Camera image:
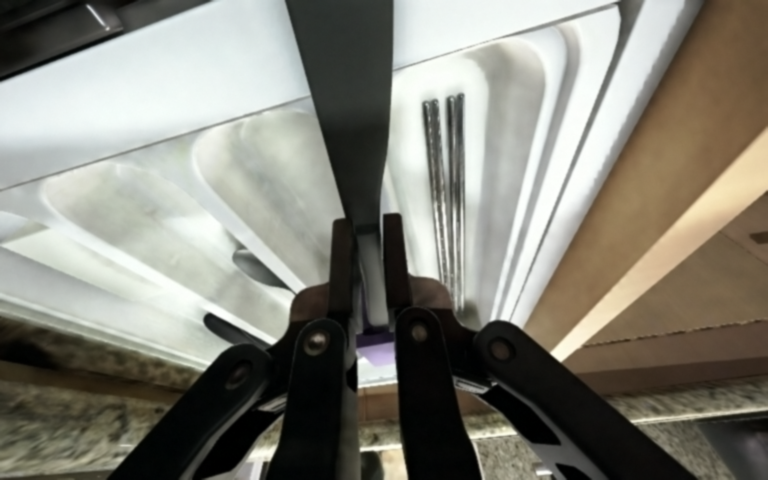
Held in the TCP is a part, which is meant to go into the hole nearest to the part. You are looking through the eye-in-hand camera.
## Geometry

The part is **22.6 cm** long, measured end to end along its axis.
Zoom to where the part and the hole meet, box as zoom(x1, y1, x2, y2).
zoom(320, 250, 420, 350)
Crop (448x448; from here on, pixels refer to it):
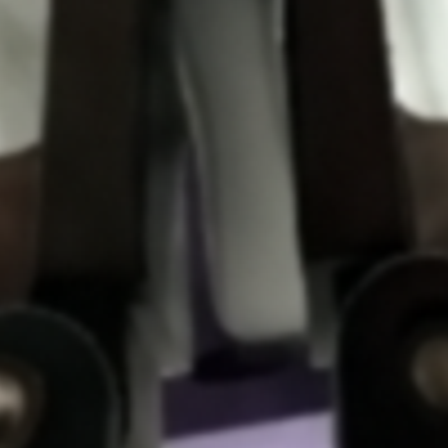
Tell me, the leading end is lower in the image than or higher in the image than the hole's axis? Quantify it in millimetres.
higher, 2.7 mm
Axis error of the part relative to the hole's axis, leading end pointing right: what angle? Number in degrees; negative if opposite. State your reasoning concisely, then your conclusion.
Leading end at (284, 337)
50 mm back along its center line: (265, 212)
If it were straight, that would be at (194, 200)
The difference has a component of 70.1 px right
At about 7.23 px/mm, that's 70.1 / 7.23 = 9.7 mm
Its rear end leans asin(9.7 / 50) = 11° that way, so its leading end points left
Answer: -11
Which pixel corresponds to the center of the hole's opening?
(246, 360)
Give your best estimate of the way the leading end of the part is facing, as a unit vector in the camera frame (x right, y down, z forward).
[0.05, 0.61, 0.79]
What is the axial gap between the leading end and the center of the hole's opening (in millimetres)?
1.4 mm
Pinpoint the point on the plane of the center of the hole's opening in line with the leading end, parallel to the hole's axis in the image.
(287, 340)
